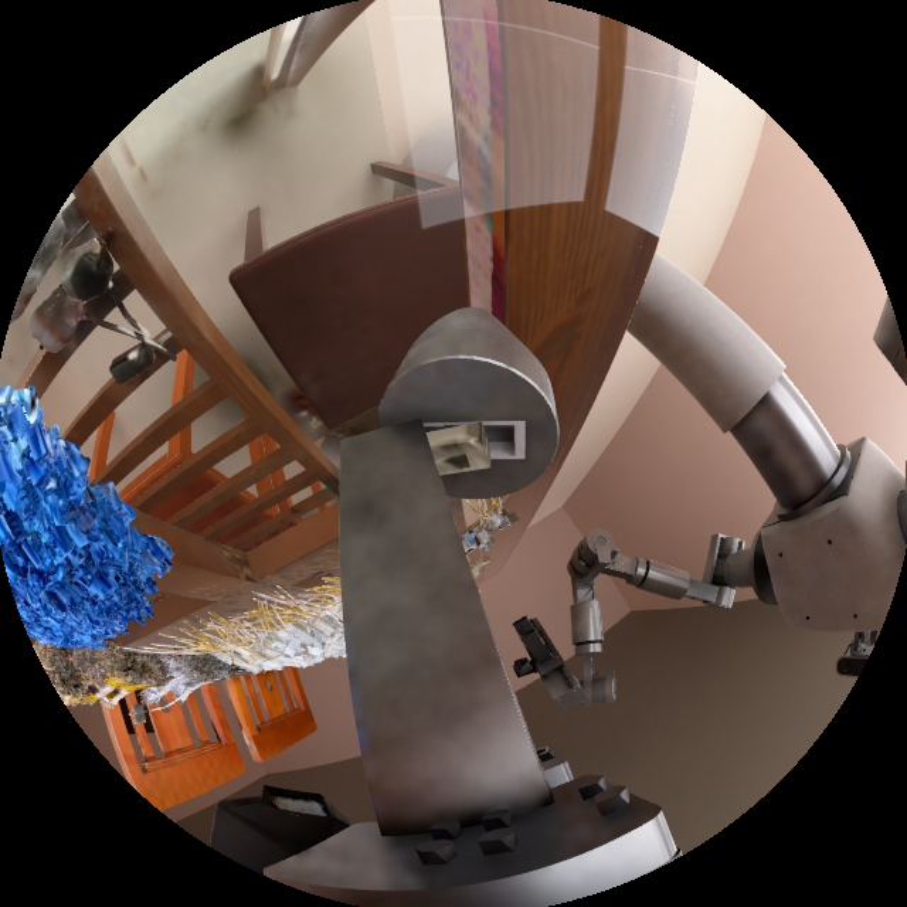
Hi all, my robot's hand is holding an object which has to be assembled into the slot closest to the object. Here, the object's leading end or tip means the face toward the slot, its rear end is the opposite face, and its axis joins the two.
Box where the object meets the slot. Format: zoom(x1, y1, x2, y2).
zoom(280, 340, 520, 580)
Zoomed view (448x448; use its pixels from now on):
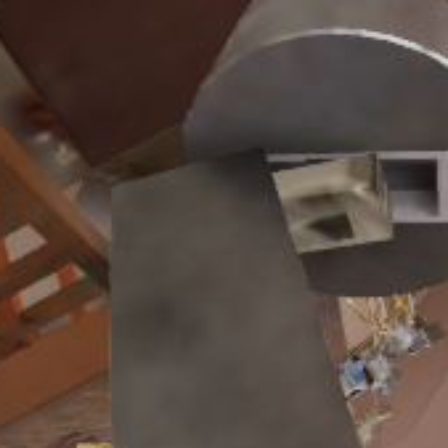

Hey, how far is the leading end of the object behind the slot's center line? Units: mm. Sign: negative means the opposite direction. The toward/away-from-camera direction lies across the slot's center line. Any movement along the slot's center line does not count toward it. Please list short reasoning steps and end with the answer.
Leading end at [298, 195], slot at [345, 189]
Gap along the axis ≈ 1.4 mm
Pushed straight in, it lands at [300, 189]
Its miss has a component of 10.3 px away from the viewer
Scale that way ≈ 4.68 px/mm
Offset = 10.3 / 4.68 = 2.2 mm
So: 2.2

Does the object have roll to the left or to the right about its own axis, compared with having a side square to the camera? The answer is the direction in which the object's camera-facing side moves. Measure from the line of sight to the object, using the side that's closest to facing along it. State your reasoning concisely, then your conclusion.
Across its leading end, its midline runs from [219, 209] to [385, 179]
Square to the camera, that would run from [212, 182] to [385, 208]
So it's rolled about 25° to the left
So: left

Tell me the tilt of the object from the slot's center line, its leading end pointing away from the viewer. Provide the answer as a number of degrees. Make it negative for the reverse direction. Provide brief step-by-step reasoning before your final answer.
Leading end at [298, 195]
10 mm back along its center line: [291, 241]
If it were straight, that would be at [286, 240]
The difference has a component of 0.0 px toward the viewer
At about 4.61 px/mm, that's 0.0 / 4.61 = 0.0 mm
Its rear end leans asin(0.0 / 10) = 0° that way
So: 0

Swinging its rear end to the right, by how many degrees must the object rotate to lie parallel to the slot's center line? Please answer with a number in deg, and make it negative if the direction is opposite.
-4

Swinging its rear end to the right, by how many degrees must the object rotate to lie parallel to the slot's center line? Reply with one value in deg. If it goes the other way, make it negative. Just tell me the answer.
-4

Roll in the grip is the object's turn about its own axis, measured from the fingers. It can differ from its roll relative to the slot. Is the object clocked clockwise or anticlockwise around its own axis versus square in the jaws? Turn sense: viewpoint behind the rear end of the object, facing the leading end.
anticlockwise

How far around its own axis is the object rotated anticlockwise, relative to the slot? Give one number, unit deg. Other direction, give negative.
9

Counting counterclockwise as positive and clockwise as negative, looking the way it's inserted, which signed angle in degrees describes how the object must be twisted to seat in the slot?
-9°
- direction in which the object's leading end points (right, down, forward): [0.07, -0.69, 0.72]
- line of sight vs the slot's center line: 42°
